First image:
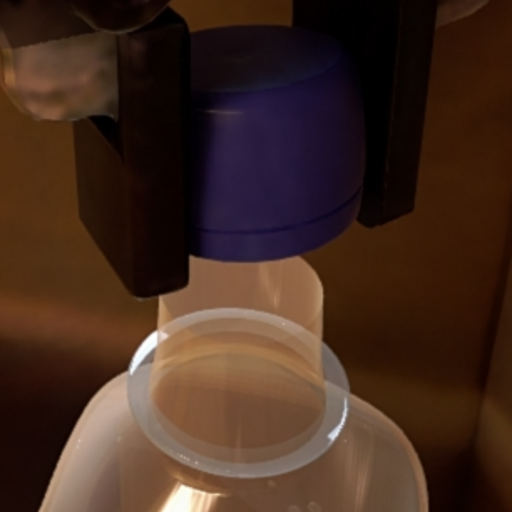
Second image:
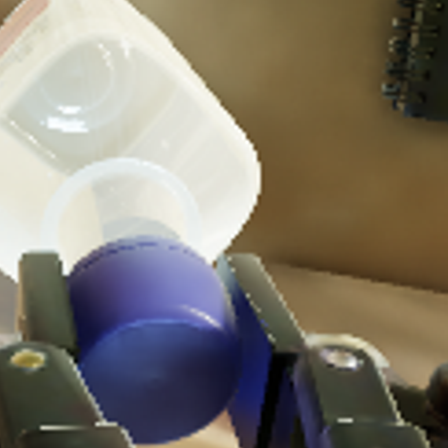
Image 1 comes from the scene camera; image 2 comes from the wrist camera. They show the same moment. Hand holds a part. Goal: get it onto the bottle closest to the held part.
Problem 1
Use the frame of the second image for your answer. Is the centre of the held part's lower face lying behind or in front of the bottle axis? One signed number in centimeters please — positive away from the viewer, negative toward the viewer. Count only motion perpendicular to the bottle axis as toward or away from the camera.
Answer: -0.07

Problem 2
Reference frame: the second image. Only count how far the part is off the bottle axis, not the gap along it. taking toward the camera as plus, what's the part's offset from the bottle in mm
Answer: +0.7 mm

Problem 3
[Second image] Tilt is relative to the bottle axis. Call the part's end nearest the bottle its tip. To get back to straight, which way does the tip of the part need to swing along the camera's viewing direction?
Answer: Away from the camera

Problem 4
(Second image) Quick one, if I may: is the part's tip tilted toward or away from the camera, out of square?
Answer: Toward

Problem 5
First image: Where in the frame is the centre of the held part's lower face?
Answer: (248, 208)

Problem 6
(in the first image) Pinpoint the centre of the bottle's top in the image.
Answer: (240, 287)

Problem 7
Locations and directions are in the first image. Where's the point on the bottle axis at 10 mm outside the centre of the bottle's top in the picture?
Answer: (242, 230)

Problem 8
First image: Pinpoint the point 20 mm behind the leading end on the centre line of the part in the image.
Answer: (239, 68)

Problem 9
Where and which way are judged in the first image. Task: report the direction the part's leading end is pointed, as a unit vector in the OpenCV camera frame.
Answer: [0.11, 0.93, 0.36]

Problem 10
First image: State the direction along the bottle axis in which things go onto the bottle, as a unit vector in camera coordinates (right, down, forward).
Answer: [0.04, 0.88, 0.48]

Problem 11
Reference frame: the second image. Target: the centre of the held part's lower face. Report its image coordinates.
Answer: (138, 304)

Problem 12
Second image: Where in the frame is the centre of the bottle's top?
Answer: (132, 274)

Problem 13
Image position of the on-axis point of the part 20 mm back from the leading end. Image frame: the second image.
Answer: (153, 377)

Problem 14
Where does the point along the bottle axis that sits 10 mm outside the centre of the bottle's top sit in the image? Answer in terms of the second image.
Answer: (138, 298)

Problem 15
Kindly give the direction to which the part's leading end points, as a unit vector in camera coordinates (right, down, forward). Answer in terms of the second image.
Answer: [0.02, -0.52, 0.85]

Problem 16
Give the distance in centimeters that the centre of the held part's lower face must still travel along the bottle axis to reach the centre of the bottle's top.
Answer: 1.39 cm

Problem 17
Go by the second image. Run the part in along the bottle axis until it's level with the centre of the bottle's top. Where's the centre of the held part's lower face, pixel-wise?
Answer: (129, 271)

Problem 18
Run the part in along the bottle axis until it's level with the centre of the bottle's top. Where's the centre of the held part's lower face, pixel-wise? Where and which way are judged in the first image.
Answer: (245, 289)
